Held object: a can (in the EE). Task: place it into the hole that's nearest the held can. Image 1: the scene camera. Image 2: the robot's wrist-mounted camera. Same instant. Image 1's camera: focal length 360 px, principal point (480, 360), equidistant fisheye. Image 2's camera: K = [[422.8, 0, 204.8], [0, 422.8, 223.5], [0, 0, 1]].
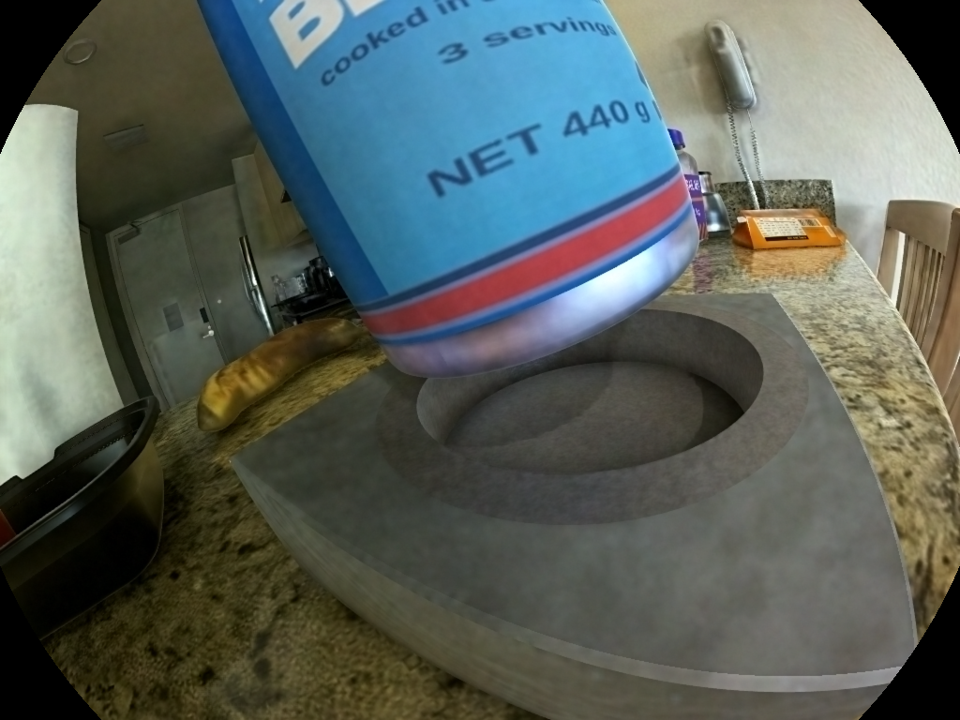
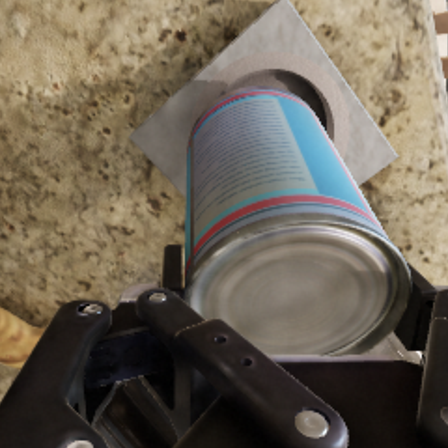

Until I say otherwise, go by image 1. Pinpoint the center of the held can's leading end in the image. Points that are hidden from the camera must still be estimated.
(537, 279)
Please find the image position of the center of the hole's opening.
(586, 358)
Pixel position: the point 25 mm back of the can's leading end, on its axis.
(487, 175)
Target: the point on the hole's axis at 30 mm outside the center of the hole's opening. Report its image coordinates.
(563, 216)
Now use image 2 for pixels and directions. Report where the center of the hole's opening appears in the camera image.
(268, 137)
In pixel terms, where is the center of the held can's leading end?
(254, 150)
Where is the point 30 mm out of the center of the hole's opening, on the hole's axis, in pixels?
(276, 149)
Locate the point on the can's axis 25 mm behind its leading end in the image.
(260, 174)
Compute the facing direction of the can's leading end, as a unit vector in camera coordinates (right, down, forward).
[-0.03, -0.60, 0.80]
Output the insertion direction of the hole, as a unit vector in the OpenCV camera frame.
[0.02, -0.38, 0.92]
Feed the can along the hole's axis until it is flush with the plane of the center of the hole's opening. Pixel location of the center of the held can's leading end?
(251, 144)
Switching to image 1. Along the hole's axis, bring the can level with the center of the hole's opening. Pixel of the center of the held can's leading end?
(550, 351)
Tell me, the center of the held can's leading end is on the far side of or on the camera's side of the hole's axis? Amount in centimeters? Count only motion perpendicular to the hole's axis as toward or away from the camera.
0.71 cm to the far side
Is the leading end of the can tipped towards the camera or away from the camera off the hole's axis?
Away
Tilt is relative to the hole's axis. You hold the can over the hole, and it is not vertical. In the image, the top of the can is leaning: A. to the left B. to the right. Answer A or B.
A
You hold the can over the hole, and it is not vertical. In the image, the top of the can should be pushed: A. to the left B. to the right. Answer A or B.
B
